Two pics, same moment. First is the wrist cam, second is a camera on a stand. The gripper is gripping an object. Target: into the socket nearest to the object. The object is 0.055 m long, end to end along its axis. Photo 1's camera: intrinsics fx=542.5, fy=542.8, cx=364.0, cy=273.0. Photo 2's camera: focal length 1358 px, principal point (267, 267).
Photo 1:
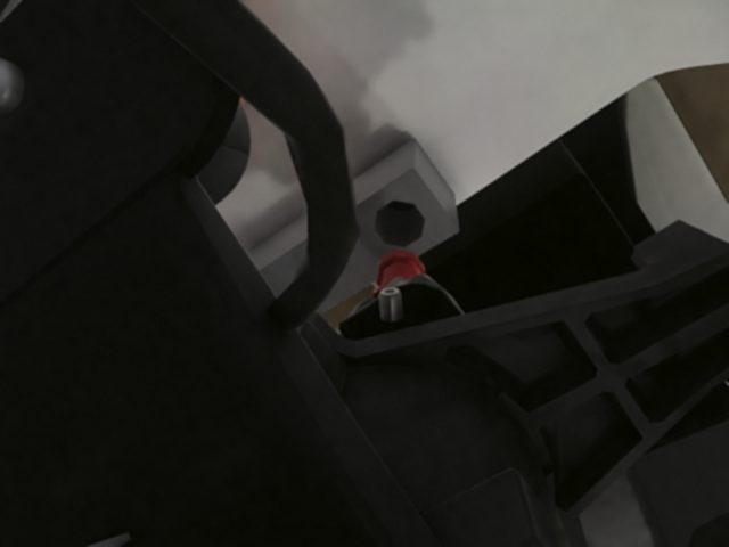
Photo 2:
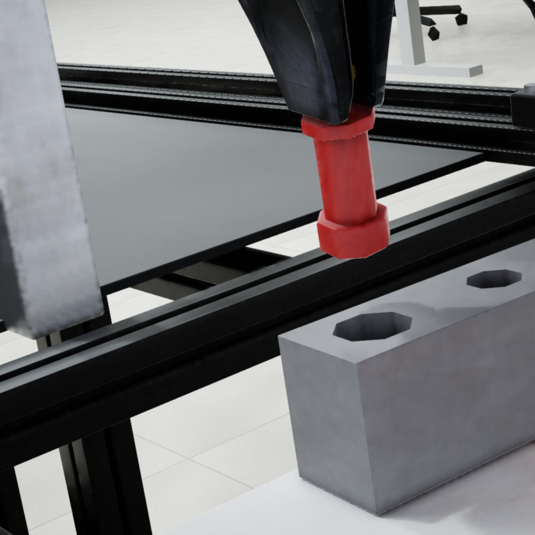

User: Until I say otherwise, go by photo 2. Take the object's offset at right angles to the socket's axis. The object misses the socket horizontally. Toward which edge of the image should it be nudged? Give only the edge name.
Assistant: right
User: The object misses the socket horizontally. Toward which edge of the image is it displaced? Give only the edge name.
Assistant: left
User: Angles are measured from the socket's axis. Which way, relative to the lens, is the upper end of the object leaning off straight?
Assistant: Toward the lens
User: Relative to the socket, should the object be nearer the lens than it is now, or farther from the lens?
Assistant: Nearer
